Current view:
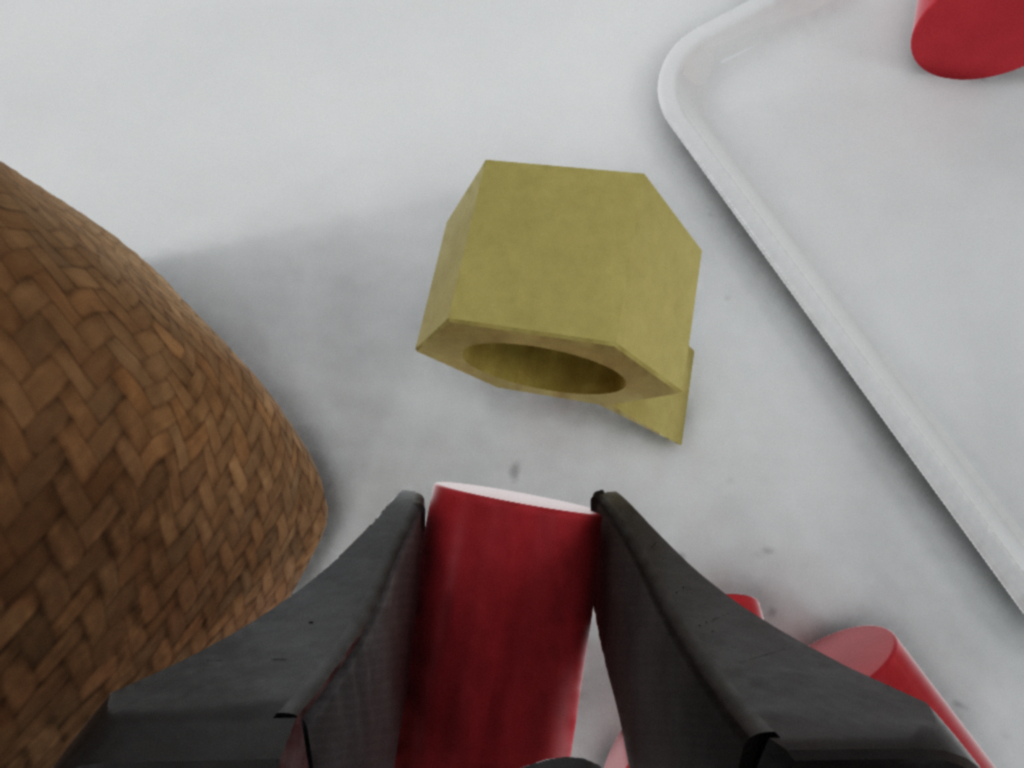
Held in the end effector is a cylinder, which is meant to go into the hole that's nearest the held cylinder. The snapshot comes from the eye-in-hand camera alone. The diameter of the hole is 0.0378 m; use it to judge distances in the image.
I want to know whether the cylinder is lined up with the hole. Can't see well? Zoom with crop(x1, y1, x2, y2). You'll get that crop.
crop(330, 158, 940, 768)
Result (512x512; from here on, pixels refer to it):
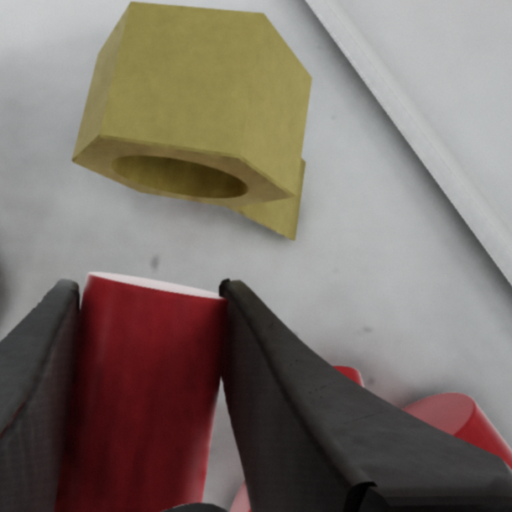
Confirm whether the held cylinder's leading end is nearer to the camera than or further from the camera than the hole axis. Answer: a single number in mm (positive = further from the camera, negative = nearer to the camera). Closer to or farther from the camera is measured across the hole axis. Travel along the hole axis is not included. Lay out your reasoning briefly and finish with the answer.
Leading end at [159, 284], hole at [178, 179]
Gap along the axis ≈ 28.6 mm
Pushed straight in, it lands at [181, 173]
Its miss has a component of 6.5 px nearer to the camera
Scale that way ≈ 0.93 px/mm
Offset = 6.5 / 0.93 = 7.0 mm
Answer: -7.0
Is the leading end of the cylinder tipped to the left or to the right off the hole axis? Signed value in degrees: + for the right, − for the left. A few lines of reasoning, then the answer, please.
Leading end at [159, 284]
30 mm back along its center line: [137, 412]
If it were straight, that would be at [134, 414]
The difference has a component of 2.6 px to the right
At about 4.3 px/mm, that's 2.6 / 4.3 = 0.6 mm
Its rear end leans asin(0.6 / 30) = 1° that way, so its leading end points to the left
Answer: -1
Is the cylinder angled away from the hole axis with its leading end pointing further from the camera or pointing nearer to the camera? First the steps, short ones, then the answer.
Leading end at [159, 284]
30 mm back along its center line: [137, 412]
If it were straight, that would be at [134, 414]
The difference has a component of 2.4 px further from the camera
At about 1.17 px/mm, that's 2.4 / 1.17 = 2.1 mm
Its rear end leans asin(2.1 / 30) = 4° that way, so its leading end points nearer to the camera
Answer: Nearer
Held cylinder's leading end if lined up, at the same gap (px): [157, 284]
